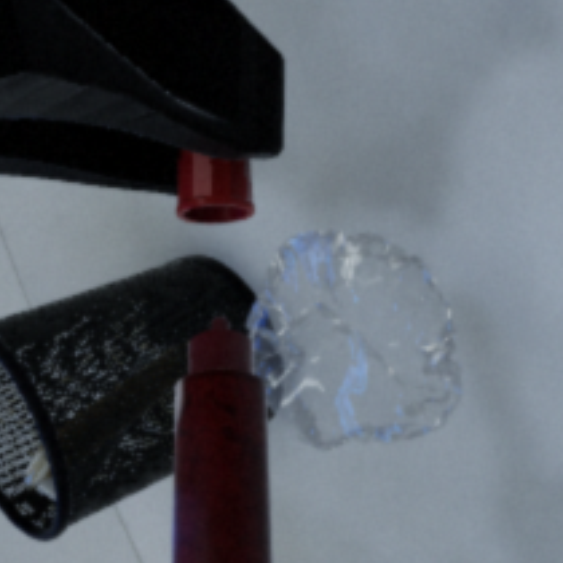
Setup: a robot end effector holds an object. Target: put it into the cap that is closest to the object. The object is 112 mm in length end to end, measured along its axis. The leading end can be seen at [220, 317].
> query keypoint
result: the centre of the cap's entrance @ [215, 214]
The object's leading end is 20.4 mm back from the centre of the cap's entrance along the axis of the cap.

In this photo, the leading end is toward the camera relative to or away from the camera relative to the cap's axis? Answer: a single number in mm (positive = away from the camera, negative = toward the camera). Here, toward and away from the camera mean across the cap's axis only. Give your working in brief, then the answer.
Leading end at [220, 317], cap at [215, 214]
Gap along the axis ≈ 20.4 mm
Pushed straight in, it lands at [216, 199]
Its miss has a component of 14.4 px toward the camera
Scale that way ≈ 1.48 px/mm
Offset = 14.4 / 1.48 = 9.7 mm
=> -9.7
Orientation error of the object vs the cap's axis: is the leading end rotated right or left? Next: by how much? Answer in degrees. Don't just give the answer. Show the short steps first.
Leading end at [220, 317]
30 mm back along its center line: [221, 487]
If it were straight, that would be at [227, 497]
The difference has a component of 5.0 px left
At about 6.44 px/mm, that's 5.0 / 6.44 = 0.8 mm
Its back end leans asin(0.8 / 30) = 2° that way, so its leading end points right
=> right, 2°
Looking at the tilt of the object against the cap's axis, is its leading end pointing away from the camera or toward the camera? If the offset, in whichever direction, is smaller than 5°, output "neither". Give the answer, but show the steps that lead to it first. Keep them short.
If it were straight, the object would be seen about 82° from end-on
It's seen about 60° from end-on
Its back end leans 82 - 60 = 22° toward the camera, so its leading end points away from the camera
=> away
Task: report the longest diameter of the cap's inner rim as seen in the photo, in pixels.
64 px
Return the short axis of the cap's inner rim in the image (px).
16 px
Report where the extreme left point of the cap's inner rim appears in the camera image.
[183, 215]
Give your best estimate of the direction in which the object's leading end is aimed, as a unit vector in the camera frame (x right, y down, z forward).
[-0.01, -0.74, 0.68]
